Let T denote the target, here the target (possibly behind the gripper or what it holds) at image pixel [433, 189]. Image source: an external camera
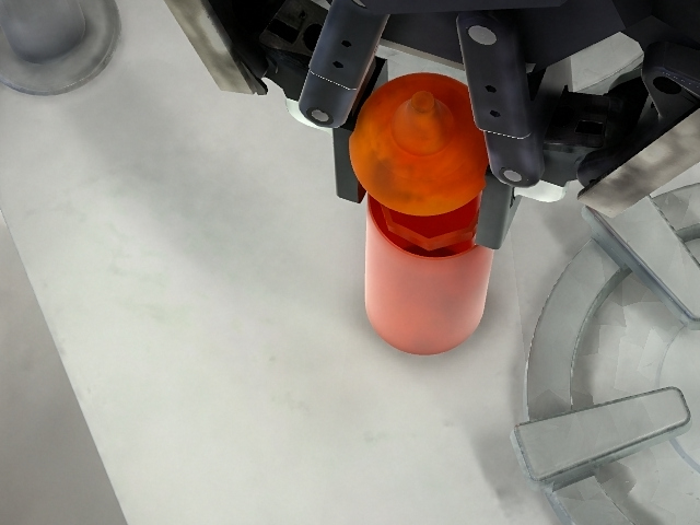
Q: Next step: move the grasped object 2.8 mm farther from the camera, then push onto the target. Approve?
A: No. Swing the grasped object's tail end 4.1° farther from the camera, pivoting on its lower end. Then make that move, and slide it straight on.
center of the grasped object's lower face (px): (424, 145)
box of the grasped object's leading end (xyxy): [349, 76, 499, 216]
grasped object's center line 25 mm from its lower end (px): (418, 106)
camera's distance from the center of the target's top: 47.9 cm
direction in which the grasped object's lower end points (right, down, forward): [0.09, 0.29, 0.95]
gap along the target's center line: 32.8 mm
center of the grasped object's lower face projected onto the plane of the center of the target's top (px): (428, 199)
